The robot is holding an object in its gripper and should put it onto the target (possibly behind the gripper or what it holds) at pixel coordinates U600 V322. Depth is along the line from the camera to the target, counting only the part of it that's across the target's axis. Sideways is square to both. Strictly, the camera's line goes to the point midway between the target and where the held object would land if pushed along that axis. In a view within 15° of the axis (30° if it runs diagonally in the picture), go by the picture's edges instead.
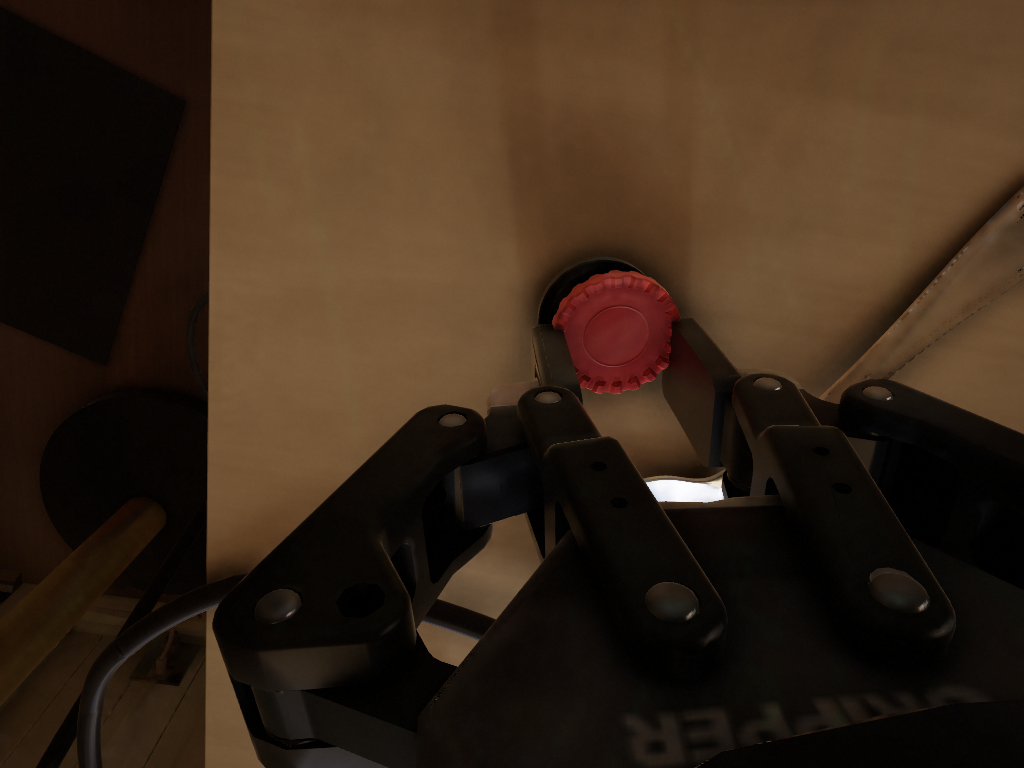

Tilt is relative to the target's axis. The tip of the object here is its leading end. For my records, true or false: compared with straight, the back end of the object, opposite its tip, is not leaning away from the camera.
False
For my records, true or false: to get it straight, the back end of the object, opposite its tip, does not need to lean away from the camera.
True
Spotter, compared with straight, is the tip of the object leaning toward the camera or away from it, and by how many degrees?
Toward the camera, 9°
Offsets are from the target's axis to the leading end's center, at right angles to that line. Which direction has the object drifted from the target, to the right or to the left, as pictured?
It has drifted to the right.
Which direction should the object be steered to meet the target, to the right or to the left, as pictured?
It should be steered to the left.
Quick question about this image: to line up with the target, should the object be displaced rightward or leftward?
It should be displaced leftward.
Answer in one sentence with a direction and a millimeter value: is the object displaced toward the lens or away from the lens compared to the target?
It is displaced 2.1 mm away from the lens.
